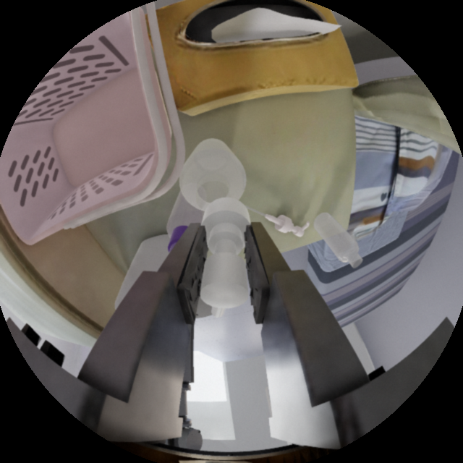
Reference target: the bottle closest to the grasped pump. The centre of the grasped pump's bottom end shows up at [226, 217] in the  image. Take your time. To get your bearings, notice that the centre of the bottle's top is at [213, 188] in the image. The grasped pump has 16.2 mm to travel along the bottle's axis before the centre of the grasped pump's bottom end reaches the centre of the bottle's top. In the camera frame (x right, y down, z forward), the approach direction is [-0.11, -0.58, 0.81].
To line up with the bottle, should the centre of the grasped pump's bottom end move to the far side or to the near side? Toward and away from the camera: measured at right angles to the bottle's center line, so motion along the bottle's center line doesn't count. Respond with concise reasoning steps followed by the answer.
Leading end at [226, 217], bottle at [213, 188]
Gap along the axis ≈ 16.2 mm
Pushed straight on, it lands at [224, 204]
Its miss has a component of 17.4 px to the far side
Scale that way ≈ 1.47 px/mm
Offset = 17.4 / 1.47 = 11.8 mm
=> Near side
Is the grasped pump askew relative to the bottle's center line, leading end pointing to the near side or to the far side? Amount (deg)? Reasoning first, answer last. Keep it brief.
Leading end at [226, 217]
50 mm back along its center line: [222, 298]
If it were straight, that would be at [240, 296]
The difference has a component of 0.0 px to the near side
At about 1.55 px/mm, that's 0.0 / 1.55 = 0.0 mm
Its back end leans asin(0.0 / 50) = 0° that way
=> 0°
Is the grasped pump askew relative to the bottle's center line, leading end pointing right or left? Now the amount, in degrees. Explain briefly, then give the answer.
Leading end at [226, 217]
50 mm back along its center line: [222, 298]
If it were straight, that would be at [240, 296]
The difference has a component of 17.6 px left
At about 3.05 px/mm, that's 17.6 / 3.05 = 5.8 mm
Its back end leans asin(5.8 / 50) = 7° that way, so its leading end points right
=> 7° right
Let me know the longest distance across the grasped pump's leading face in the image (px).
45
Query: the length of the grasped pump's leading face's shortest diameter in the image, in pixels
38
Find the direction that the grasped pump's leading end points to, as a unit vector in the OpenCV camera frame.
[0.00, -0.59, 0.81]
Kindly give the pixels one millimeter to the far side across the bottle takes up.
1.5
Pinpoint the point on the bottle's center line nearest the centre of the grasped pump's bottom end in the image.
[213, 199]
